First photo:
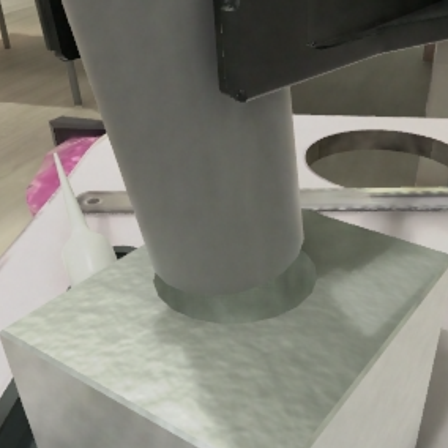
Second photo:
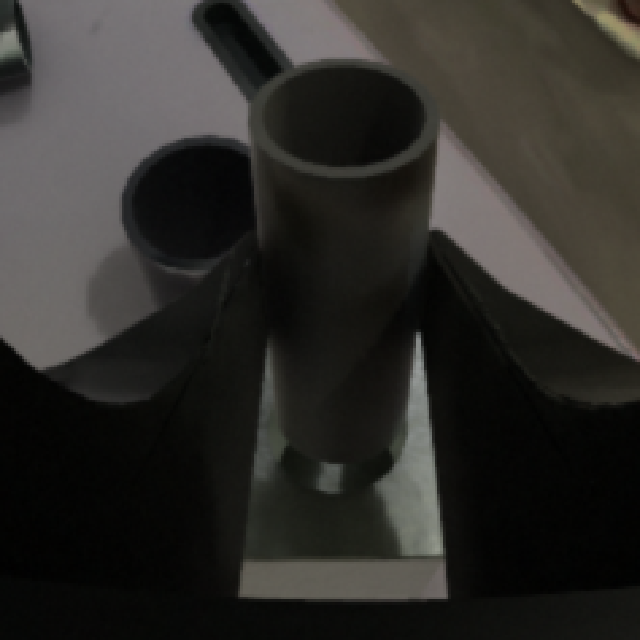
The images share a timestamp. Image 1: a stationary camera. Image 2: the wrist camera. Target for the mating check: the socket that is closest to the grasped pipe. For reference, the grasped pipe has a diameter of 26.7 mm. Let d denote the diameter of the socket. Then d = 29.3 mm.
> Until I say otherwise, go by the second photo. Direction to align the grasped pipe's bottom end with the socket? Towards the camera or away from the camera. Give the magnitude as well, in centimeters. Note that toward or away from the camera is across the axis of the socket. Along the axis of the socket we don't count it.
0.16 cm towards
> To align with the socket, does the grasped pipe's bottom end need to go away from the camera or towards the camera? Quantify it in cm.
0.16 cm towards
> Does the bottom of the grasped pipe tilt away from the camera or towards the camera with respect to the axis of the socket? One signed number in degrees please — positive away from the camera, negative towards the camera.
-11.2
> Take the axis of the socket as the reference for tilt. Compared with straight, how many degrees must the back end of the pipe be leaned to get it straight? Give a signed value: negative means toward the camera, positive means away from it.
-11.2°
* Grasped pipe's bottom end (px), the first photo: (226, 240)
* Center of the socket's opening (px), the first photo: (236, 273)
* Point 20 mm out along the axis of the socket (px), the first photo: (231, 170)
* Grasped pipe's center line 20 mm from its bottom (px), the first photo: (204, 137)
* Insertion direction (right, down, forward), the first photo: [-0.02, 0.82, 0.57]
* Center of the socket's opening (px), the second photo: (337, 426)
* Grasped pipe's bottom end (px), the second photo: (340, 407)
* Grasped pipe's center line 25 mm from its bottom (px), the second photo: (342, 334)
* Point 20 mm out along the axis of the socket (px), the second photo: (338, 391)
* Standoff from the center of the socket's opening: 0.75 cm
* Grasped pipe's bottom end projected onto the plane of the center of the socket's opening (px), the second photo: (340, 419)
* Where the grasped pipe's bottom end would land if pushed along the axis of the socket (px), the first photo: (228, 276)
